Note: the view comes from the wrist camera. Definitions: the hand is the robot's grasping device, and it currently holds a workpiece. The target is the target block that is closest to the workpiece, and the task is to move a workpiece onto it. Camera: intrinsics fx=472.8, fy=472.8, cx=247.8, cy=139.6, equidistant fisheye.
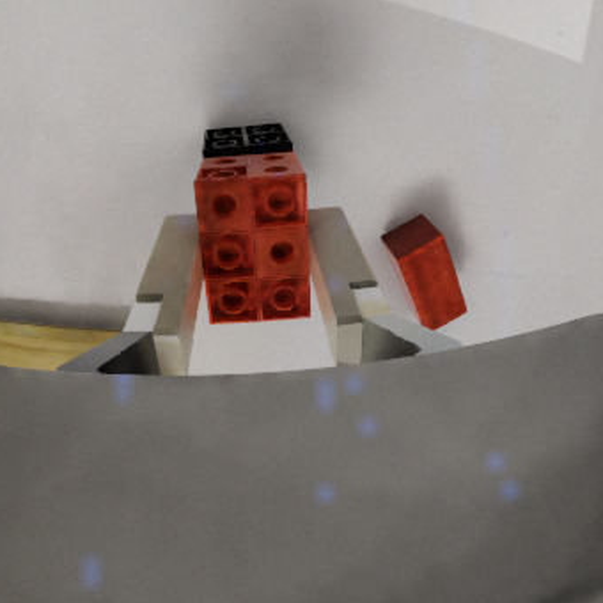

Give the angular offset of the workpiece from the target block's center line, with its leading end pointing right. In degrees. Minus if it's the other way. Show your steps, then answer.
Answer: Leading end at [253, 219]
30 mm back along its center line: [255, 246]
If it were straight, that would be at [259, 251]
The difference has a component of 3.6 px left
At about 2.68 px/mm, that's 3.6 / 2.68 = 1.3 mm
Its rear end leans asin(1.3 / 30) = 2° that way, so its leading end points right
Final answer: 2
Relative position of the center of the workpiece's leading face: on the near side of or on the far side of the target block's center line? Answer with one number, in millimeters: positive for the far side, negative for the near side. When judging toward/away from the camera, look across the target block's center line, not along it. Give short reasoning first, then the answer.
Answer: Leading end at [253, 219], target block at [252, 207]
Gap along the axis ≈ 5.1 mm
Pushed straight on, it lands at [252, 214]
Its miss has a component of 6.6 px to the far side
Scale that way ≈ 2.08 px/mm
Offset = 6.6 / 2.08 = 3.2 mm
Final answer: 3.2
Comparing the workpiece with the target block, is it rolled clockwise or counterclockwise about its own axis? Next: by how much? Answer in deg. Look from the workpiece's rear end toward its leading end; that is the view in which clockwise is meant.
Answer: Clockwise, 1°
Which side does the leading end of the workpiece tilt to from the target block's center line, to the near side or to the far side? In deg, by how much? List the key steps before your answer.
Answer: If it were straight, the workpiece would be seen about 24° from end-on
It's seen about 20° from end-on
Its rear end leans 24 - 20 = 4° to the near side, so its leading end points to the far side
Final answer: Far side, 4°
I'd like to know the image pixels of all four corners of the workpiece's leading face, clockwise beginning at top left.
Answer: [203, 158], [294, 151], [300, 274], [215, 280]
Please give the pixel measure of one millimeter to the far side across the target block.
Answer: 2.1
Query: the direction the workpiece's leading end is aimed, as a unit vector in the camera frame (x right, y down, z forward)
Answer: [-0.01, -0.17, 0.98]
